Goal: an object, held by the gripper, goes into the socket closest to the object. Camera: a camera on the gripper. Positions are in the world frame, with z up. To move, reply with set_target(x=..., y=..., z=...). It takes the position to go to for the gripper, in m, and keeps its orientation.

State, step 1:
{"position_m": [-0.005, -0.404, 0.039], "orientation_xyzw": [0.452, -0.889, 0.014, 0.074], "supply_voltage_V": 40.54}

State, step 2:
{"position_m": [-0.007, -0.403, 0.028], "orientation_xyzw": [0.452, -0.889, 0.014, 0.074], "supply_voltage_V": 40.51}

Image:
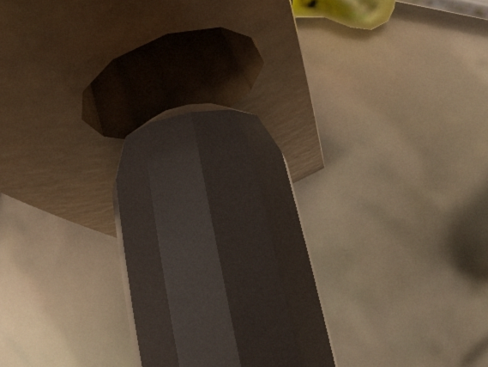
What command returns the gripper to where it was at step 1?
set_target(x=-0.005, y=-0.404, z=0.039)
